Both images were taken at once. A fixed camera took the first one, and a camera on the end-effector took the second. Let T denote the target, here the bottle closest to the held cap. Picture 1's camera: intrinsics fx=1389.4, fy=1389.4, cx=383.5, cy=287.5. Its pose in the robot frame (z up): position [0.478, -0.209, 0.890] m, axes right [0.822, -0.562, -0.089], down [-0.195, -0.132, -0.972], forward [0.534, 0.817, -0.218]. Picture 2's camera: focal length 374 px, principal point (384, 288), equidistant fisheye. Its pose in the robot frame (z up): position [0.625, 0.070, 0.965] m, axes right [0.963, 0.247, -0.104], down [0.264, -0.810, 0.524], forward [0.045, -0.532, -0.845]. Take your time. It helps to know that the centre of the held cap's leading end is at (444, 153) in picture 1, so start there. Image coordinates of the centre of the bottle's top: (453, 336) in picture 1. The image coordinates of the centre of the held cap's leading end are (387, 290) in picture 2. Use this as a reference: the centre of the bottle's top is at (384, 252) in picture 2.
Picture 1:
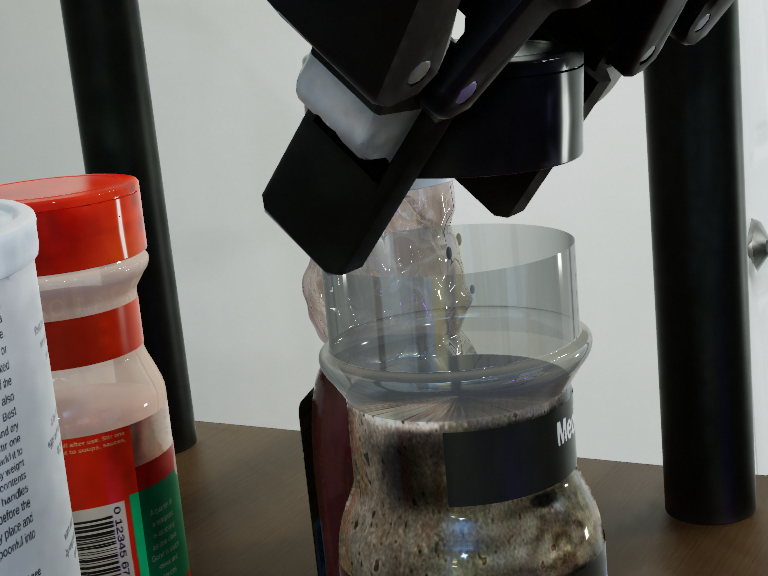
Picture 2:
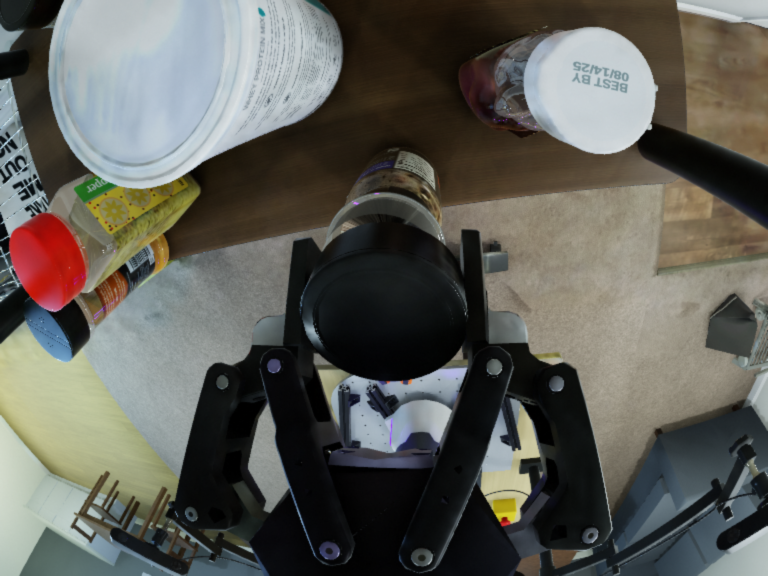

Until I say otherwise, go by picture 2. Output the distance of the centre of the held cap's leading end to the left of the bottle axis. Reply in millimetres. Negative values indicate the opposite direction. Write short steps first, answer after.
Leading end at (387, 290), bottle at (384, 252)
Gap along the axis ≈ 34.3 mm
Pushed straight on, it lands at (395, 247)
Its miss has a component of 9.7 px to the right
Scale that way ≈ 2.36 px/mm
Offset = 9.7 / 2.36 = 4.1 mm
Answer: -4.1

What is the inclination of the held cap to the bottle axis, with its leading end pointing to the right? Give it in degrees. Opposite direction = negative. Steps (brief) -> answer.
Leading end at (387, 290)
10 mm back along its center line: (385, 308)
If it were straight, that would be at (384, 306)
The difference has a component of 0.6 px to the right
At about 3.12 px/mm, that's 0.6 / 3.12 = 0.2 mm
Its rear end leans asin(0.2 / 10) = 1° that way, so its leading end points to the left
Answer: -1

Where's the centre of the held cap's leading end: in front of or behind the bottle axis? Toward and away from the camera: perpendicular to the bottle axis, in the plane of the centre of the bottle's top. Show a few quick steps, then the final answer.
Picture 2: leading end at (387, 290), bottle at (384, 252)
Picture 1: leading end at (444, 153), bottle at (453, 336)
Let g be the gap along the axis, d the offset away from picture 2's camera, and s the offset to the right in picture 2
s ≈ 4.1 mm
In picture 2 it looks 12.4 mm out along the axis: 0.45 g + 0.89 d - 0.03 s = 12.4
In picture 1 it looks 34.5 mm out along the axis: 0.97 g - 0.2 d + 0.17 s = 34.5
Solving: g = 34.2 mm, d = -3.2 mm
Answer: In front

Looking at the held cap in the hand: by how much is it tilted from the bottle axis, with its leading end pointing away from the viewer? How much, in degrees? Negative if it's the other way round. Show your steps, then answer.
Leading end at (387, 290)
10 mm back along its center line: (385, 308)
If it were straight, that would be at (384, 306)
The difference has a component of 1.8 px away from the viewer
At about 2.55 px/mm, that's 1.8 / 2.55 = 0.7 mm
Its rear end leans asin(0.7 / 10) = 4° that way, so its leading end points toward the viewer
Answer: -4

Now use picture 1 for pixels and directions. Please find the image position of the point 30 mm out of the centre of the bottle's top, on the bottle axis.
(441, 180)

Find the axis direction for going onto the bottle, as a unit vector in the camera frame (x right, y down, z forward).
[0.09, 0.97, 0.22]

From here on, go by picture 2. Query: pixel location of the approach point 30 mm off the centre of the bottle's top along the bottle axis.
(376, 289)

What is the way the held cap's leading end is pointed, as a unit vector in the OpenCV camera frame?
[0.10, -0.58, 0.81]

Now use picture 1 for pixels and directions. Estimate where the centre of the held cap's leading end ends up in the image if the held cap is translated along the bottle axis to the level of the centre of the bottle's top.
(458, 329)
